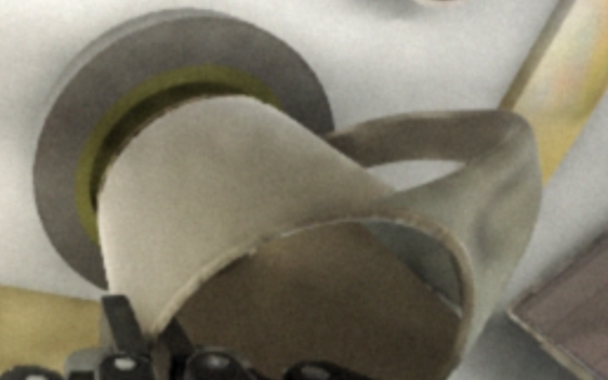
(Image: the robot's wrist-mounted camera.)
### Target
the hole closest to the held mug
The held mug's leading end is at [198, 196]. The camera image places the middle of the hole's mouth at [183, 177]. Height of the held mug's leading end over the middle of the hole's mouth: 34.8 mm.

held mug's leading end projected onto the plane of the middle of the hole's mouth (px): [178, 165]
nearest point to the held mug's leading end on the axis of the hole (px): [204, 209]
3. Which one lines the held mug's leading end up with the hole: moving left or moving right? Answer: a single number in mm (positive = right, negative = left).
3.0
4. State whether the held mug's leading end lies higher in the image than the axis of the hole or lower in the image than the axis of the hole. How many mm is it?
higher, 5.5 mm
